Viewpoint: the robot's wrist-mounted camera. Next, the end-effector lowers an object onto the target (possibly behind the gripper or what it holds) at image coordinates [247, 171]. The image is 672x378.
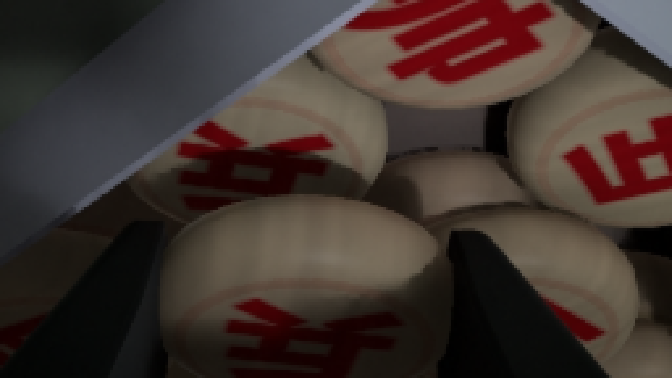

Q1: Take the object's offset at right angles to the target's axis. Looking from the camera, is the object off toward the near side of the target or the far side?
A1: Near side
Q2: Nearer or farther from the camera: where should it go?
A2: farther
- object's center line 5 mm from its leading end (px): (304, 313)
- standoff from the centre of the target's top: 11 mm
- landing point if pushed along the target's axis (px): (307, 156)
